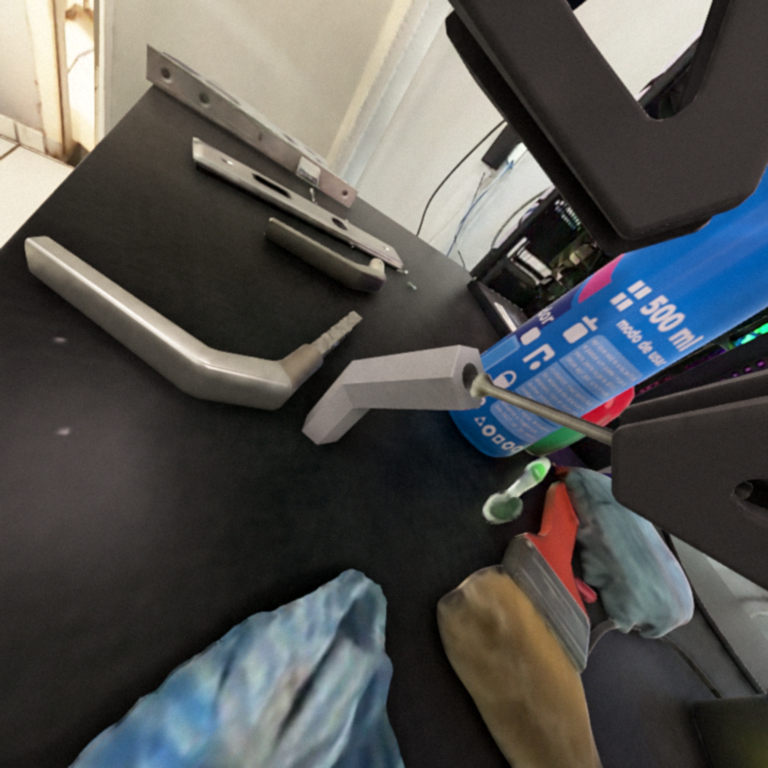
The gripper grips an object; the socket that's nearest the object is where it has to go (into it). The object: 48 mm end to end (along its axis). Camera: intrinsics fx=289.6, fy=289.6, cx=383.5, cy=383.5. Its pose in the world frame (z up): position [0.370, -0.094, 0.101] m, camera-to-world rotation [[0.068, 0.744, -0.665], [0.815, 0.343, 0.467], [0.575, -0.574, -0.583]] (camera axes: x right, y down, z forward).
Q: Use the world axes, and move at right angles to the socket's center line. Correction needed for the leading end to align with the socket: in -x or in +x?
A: -x

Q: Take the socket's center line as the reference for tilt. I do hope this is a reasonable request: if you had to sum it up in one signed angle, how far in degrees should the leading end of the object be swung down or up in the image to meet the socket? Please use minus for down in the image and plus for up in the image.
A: -25°

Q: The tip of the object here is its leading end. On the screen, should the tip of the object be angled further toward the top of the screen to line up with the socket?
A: No

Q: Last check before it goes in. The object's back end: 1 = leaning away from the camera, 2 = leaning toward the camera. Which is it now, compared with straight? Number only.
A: 1

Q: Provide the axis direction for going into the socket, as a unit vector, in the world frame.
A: [-0.48, -0.25, -0.84]

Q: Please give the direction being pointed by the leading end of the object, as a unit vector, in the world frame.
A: [-0.73, -0.43, -0.54]

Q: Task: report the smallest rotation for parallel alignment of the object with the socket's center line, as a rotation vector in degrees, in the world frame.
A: [13, -21, -1]

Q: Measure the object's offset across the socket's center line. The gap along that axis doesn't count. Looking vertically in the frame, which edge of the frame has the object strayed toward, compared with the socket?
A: The bottom edge

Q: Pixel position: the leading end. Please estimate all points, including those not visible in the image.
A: [477, 384]

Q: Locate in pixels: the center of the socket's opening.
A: [470, 377]

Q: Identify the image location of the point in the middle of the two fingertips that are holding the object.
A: [616, 453]

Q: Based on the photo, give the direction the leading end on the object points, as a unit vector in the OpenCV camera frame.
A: [-0.71, -0.38, 0.59]

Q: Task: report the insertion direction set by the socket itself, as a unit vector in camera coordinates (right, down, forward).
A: [-0.72, 0.04, 0.69]

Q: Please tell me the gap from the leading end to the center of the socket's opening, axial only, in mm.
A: 2.4

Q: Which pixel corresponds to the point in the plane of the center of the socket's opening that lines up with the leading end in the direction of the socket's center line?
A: [469, 384]

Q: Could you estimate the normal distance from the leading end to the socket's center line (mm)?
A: 2.1
